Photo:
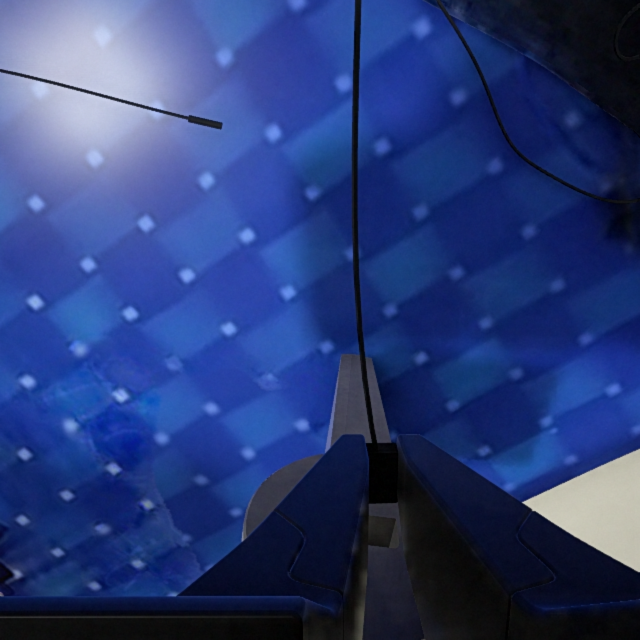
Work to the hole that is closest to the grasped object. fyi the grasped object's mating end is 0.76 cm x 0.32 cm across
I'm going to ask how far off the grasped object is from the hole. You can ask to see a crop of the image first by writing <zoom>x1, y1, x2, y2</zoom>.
<zoom>150, 250, 540, 640</zoom>
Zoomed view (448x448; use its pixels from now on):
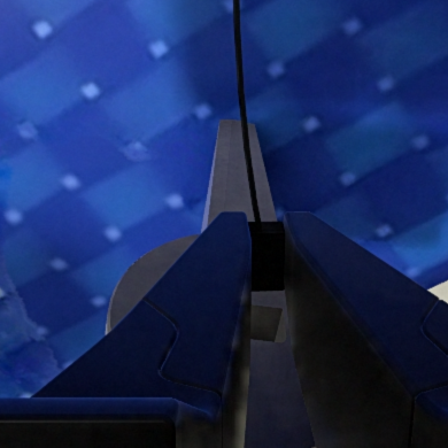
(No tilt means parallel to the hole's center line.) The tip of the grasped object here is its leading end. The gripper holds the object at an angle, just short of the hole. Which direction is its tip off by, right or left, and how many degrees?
Right, 10 degrees
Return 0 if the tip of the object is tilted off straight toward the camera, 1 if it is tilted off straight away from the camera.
0
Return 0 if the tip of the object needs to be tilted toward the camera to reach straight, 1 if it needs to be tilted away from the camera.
1
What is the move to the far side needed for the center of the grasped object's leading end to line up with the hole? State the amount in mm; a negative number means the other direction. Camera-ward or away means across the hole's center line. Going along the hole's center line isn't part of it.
8.7
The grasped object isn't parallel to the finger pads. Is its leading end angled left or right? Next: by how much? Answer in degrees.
0 degrees
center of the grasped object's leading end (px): (264, 286)
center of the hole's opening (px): (249, 321)
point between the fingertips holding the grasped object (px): (257, 243)
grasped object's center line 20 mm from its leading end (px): (266, 174)
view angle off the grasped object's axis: 53 degrees
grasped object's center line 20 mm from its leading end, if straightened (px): (287, 182)
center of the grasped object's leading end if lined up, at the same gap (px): (265, 251)
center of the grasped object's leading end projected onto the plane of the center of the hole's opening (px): (247, 358)
